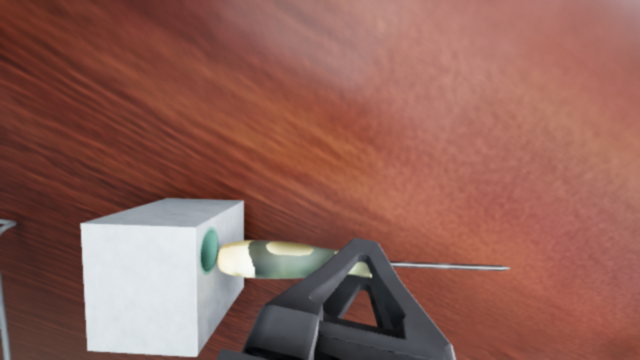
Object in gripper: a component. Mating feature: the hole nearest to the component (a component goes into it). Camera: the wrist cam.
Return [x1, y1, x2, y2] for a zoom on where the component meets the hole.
[170, 130, 380, 340]
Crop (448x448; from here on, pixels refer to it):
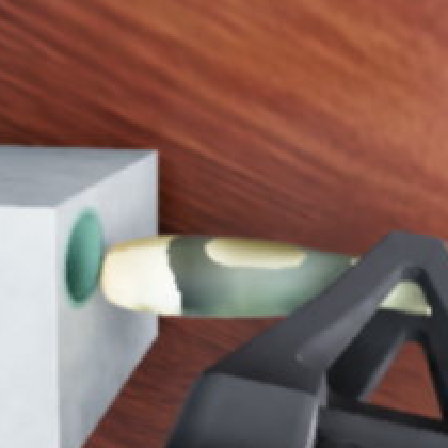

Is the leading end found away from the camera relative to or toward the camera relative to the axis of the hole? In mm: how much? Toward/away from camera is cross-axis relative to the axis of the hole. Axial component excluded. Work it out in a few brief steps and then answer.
Leading end at (105, 272), hole at (84, 257)
Gap along the axis ≈ 1.1 mm
Pushed straight in, it lands at (101, 272)
Its miss has a component of 18.7 px away from the camera
Scale that way ≈ 1.46 px/mm
Offset = 18.7 / 1.46 = 12.8 mm
Answer: Away, 12.8 mm

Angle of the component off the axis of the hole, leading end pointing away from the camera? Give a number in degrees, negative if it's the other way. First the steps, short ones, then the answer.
If it were straight, the component would be seen about 70° from end-on
It's seen about 71° from end-on
Its tail end leans 71 - 70 = 1° away from the camera, so its leading end points toward the camera
Answer: -1

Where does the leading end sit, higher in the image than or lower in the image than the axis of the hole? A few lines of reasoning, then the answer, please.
Leading end at (105, 272), hole at (84, 257)
Gap along the axis ≈ 1.1 mm
Pushed straight in, it lands at (101, 272)
Its miss has a component of 14.5 px down in the image
Scale that way ≈ 4.08 px/mm
Offset = 14.5 / 4.08 = 3.6 mm
Answer: Lower
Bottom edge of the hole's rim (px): (79, 302)
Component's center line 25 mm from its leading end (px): (200, 275)
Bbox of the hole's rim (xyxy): [65, 212, 101, 302]
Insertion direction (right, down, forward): [-1.00, -0.03, 0.05]
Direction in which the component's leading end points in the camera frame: [-1.00, -0.02, 0.04]
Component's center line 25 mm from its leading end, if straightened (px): (200, 276)
